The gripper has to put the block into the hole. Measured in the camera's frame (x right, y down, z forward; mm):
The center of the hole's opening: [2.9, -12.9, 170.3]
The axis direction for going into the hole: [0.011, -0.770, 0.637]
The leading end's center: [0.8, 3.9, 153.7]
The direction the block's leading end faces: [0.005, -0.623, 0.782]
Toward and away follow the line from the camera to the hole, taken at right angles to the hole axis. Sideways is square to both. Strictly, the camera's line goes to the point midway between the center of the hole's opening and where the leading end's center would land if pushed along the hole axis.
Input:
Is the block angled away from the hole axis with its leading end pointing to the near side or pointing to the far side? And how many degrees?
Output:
far side, 12°
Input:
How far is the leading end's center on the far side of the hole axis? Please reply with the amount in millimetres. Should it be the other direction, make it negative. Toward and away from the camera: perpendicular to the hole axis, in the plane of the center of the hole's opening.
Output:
-2.1
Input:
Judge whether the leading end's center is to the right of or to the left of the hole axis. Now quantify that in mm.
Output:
left, 1.8 mm
